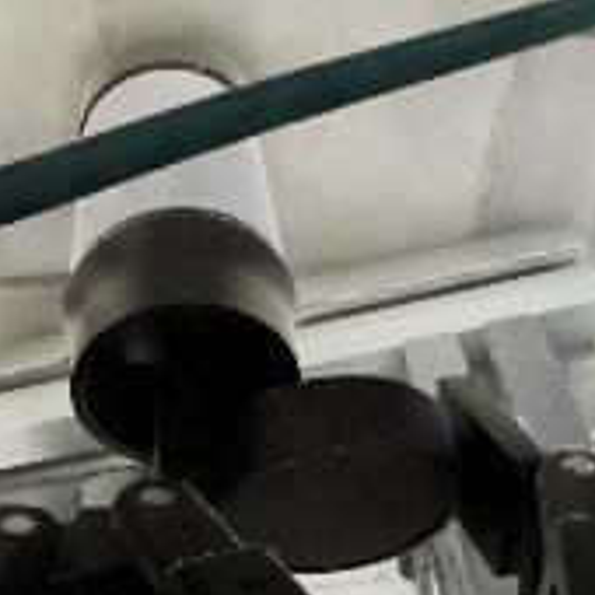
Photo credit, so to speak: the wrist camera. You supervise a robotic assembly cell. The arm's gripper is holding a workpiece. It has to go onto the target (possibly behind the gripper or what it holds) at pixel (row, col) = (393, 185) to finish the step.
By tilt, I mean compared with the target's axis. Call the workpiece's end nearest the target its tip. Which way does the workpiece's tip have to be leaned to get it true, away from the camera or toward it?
Away

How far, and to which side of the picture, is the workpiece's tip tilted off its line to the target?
2° to the right

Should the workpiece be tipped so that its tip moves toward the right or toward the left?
Its tip should move toward the left.

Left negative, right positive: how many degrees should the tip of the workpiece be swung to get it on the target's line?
-2°

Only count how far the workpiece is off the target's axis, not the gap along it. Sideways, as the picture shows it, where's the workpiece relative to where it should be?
Too far right

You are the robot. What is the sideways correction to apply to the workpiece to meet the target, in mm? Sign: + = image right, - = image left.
-22.8 mm

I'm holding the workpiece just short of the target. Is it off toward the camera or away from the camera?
It's off away from the camera.

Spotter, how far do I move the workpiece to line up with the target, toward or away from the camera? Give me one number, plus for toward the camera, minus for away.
+13.5 mm

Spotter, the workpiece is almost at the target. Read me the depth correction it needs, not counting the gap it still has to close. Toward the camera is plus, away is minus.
+13.5 mm
